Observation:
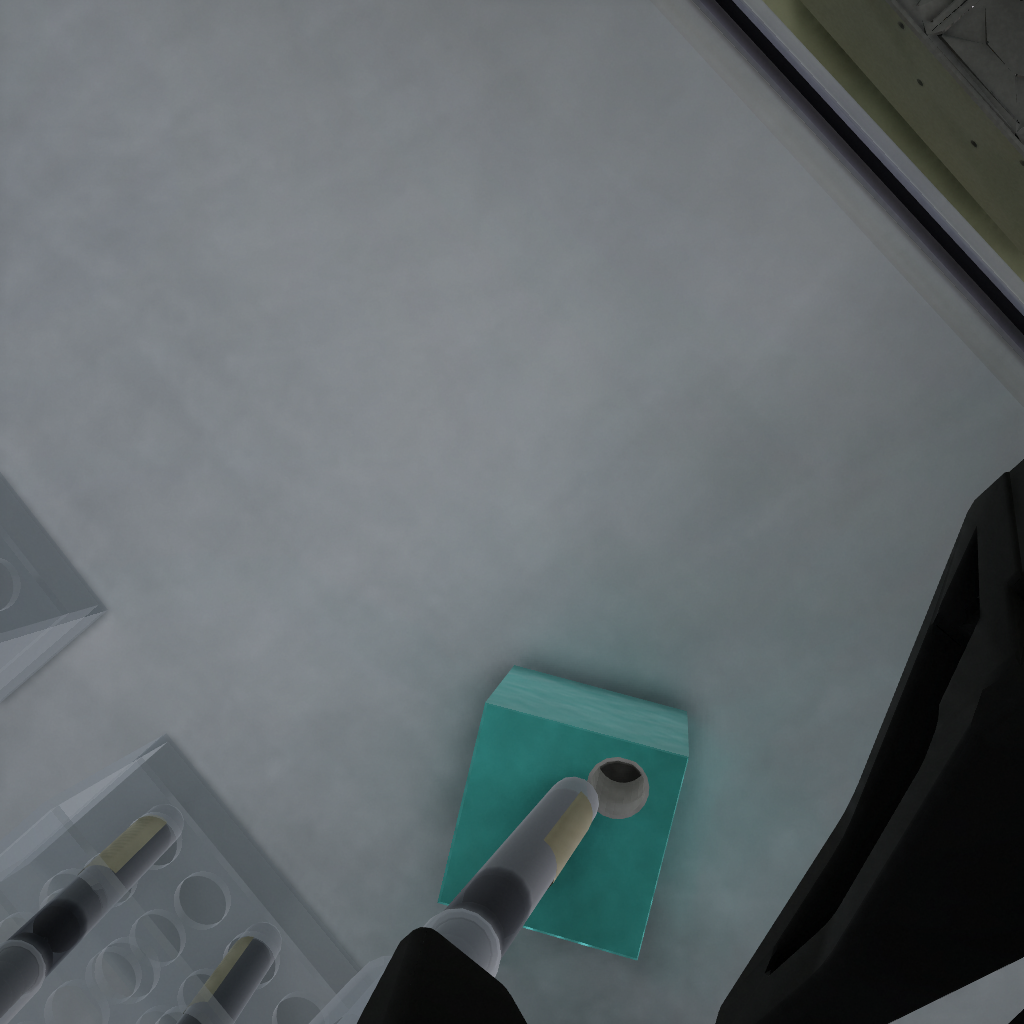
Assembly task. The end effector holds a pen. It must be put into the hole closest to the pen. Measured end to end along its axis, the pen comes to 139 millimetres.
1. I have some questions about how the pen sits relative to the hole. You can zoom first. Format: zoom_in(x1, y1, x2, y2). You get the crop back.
zoom_in(520, 690, 750, 920)
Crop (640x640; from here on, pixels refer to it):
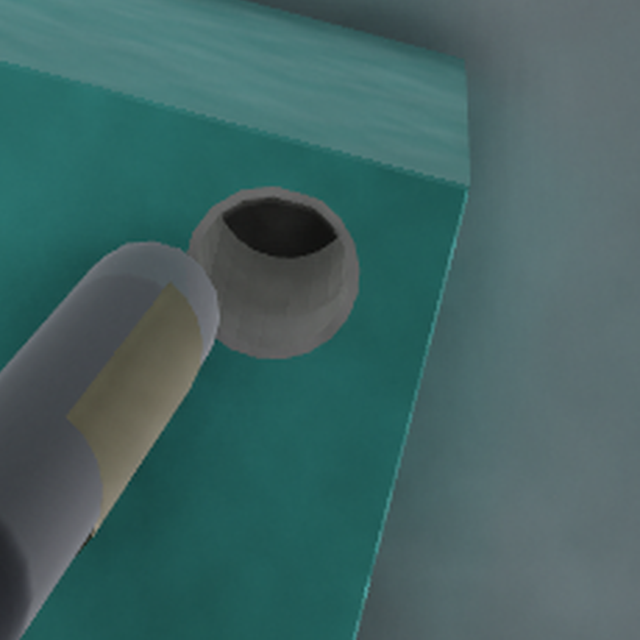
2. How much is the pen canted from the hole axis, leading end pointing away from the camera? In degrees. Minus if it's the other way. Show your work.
Leading end at (157, 302)
30 mm back along its center line: (66, 420)
If it were straight, that would be at (116, 440)
The difference has a component of 5.6 px towards the camera
At about 16.22 px/mm, that's 5.6 / 16.22 = 0.3 mm
Its rear end leans asin(0.3 / 30) = 1° that way, so its leading end points away from the camera
Final answer: 1
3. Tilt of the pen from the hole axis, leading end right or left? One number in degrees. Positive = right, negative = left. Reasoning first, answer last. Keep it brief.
Leading end at (157, 302)
30 mm back along its center line: (66, 420)
If it were straight, that would be at (116, 440)
The difference has a component of 53.4 px left
At about 16.67 px/mm, that's 53.4 / 16.67 = 3.2 mm
Its rear end leans asin(3.2 / 30) = 6° that way, so its leading end points right
Final answer: 6
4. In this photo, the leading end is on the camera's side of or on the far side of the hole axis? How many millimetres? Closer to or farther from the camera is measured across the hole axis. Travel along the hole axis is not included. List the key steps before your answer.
Leading end at (157, 302), hole at (270, 271)
Gap along the axis ≈ 2.6 mm
Pushed straight in, it lands at (160, 291)
Its miss has a component of 48.1 px away from the camera
Scale that way ≈ 14.12 px/mm
Offset = 48.1 / 14.12 = 3.4 mm
Final answer: Far side, 3.4 mm
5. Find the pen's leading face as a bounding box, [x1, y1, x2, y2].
[93, 237, 221, 367]
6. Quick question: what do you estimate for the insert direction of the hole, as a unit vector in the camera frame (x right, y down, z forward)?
[0.13, -0.05, 0.99]
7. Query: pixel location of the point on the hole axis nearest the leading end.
(268, 281)
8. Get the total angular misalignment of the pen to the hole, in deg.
6 degrees
